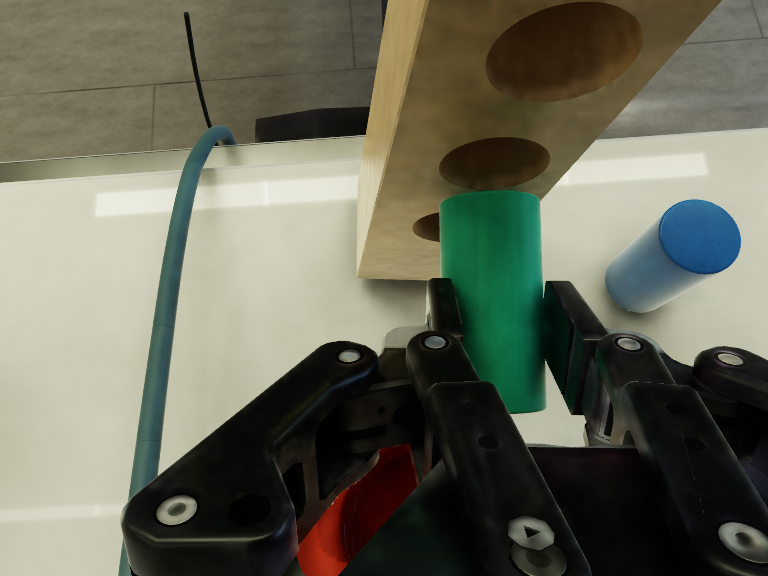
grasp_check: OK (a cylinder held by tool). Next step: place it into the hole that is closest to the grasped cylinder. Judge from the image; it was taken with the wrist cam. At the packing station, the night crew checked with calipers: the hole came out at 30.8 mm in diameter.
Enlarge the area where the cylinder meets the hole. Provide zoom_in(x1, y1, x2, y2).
zoom_in(290, 80, 710, 500)
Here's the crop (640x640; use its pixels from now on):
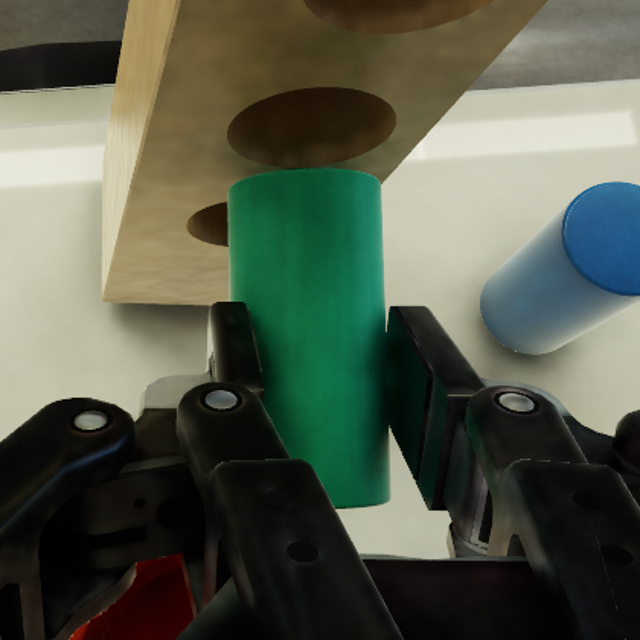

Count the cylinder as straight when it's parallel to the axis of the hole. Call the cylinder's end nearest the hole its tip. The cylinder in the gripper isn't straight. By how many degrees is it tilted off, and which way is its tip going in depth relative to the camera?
10°, tip toward the camera

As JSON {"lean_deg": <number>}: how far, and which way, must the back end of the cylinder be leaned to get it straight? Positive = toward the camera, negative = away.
{"lean_deg": 10}

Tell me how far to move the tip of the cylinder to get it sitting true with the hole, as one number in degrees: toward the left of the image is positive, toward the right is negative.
2°

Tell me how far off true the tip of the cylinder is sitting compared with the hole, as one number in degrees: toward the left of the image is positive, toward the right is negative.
-2°

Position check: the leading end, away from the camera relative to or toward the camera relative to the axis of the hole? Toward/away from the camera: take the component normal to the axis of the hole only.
Away

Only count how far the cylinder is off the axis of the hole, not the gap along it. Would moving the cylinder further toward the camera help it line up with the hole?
Yes

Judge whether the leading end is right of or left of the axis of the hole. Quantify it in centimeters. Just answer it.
0.20 cm left

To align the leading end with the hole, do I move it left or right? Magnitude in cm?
0.20 cm right
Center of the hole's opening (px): (310, 130)
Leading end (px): (303, 186)
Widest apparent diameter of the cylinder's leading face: 154 px
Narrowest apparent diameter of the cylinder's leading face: 36 px
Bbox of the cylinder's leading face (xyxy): [227, 166, 381, 203]
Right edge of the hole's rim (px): (396, 122)
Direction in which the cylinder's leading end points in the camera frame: [-0.01, -1.00, 0.09]
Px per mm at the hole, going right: 5.5
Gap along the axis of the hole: 0.59 cm
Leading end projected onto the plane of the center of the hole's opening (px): (301, 159)
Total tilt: 11°
